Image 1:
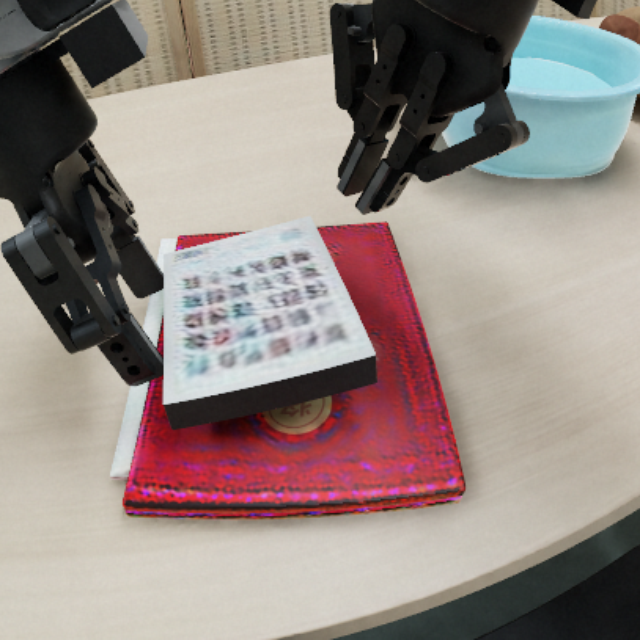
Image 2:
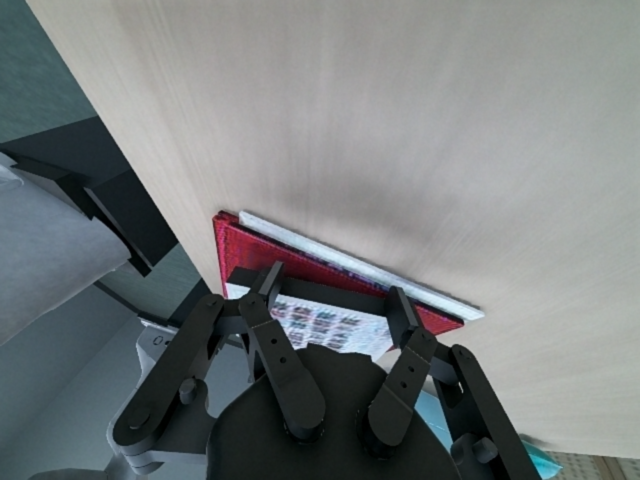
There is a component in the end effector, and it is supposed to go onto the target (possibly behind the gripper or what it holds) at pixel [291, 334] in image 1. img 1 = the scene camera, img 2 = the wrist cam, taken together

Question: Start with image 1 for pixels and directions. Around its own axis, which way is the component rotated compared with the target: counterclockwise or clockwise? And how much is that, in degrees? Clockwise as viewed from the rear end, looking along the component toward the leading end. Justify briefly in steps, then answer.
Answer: Across its leading end, its midline runs from (171, 339) to (344, 296)
Matched to the target, that would run from (172, 331) to (346, 303)
So it's rolled about 9° counterclockwise
Answer: Counterclockwise, 9°
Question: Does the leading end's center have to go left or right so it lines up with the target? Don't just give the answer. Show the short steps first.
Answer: Leading end at (258, 319), target at (291, 334)
Gap along the axis ≈ 15.0 mm
Pushed straight on, it lands at (259, 338)
Its miss has a component of 31.7 px left
Scale that way ≈ 1.75 px/mm
Offset = 31.7 / 1.75 = 18.1 mm
Answer: Right
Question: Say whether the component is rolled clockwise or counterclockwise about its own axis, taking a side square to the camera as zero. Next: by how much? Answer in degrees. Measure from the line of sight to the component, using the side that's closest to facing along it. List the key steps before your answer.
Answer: Across its leading end, its midline runs from (171, 339) to (344, 296)
Square to the camera, that would run from (171, 338) to (344, 297)
So it's rolled about 1° counterclockwise
Answer: Counterclockwise, 1°
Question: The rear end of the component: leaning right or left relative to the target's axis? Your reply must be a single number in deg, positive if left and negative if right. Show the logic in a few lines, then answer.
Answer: Leading end at (258, 319)
10 mm back along its center line: (255, 304)
If it were straight, that would be at (257, 305)
The difference has a component of 2.3 px left
At about 1.84 px/mm, that's 2.3 / 1.84 = 1.2 mm
Its rear end leans asin(1.2 / 10) = 7° that way, so its leading end points right
Answer: 7
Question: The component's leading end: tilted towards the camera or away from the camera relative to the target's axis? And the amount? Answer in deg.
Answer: Towards, 6°
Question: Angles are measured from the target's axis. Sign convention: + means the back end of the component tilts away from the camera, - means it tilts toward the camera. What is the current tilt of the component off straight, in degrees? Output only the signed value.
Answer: +6
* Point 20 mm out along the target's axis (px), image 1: (290, 307)
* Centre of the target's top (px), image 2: (315, 308)
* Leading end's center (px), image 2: (313, 314)
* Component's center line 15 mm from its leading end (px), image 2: (311, 329)
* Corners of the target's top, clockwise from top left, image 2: (210, 217), (466, 326), (373, 358), (222, 296)
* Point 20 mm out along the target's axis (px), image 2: (309, 325)
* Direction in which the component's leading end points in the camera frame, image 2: [0.13, -0.65, 0.75]
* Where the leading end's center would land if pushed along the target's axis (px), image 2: (318, 300)
